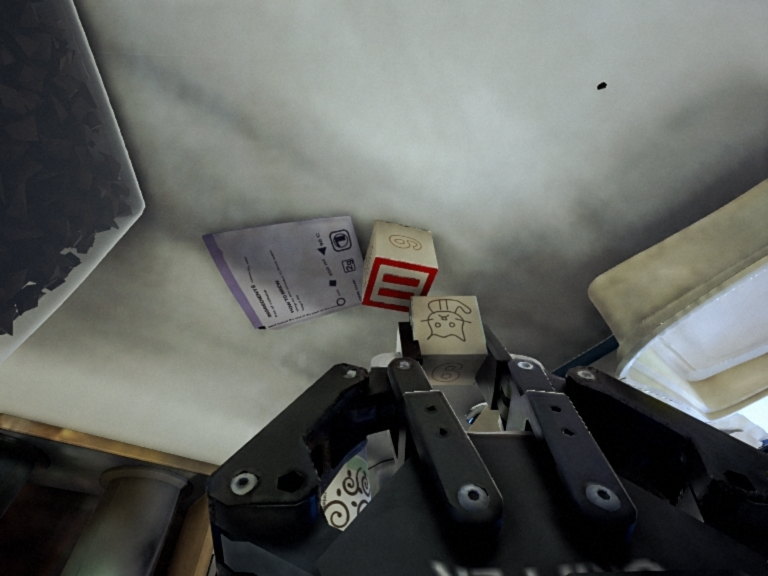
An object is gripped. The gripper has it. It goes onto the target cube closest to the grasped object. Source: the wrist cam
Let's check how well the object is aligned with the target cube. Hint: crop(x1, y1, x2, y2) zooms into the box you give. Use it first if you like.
crop(330, 190, 560, 420)
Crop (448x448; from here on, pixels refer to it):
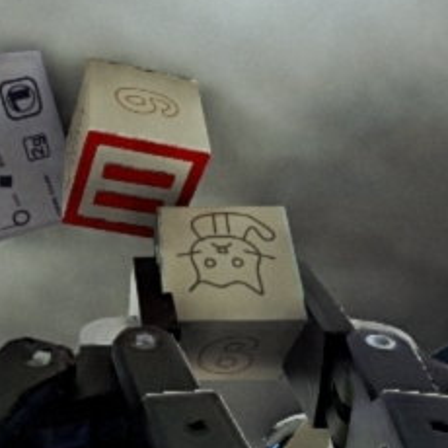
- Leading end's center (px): (212, 242)
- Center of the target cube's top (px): (133, 191)
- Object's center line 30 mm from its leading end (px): (227, 353)
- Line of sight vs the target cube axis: 41°
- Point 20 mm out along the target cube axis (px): (138, 252)
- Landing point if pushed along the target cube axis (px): (211, 234)
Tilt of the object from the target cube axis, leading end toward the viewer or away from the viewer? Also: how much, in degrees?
Toward, 9°
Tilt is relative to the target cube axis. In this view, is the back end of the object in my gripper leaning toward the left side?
Yes
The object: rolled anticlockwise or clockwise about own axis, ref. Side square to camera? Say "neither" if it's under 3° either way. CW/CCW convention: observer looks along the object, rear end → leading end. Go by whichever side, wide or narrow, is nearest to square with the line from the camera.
Clockwise
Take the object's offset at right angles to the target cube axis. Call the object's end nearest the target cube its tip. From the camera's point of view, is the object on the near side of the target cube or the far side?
The far side.
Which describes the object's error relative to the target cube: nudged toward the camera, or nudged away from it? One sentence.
It's nudged away from the camera.
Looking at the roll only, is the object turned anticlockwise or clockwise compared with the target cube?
Anticlockwise
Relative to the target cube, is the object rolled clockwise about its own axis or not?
No
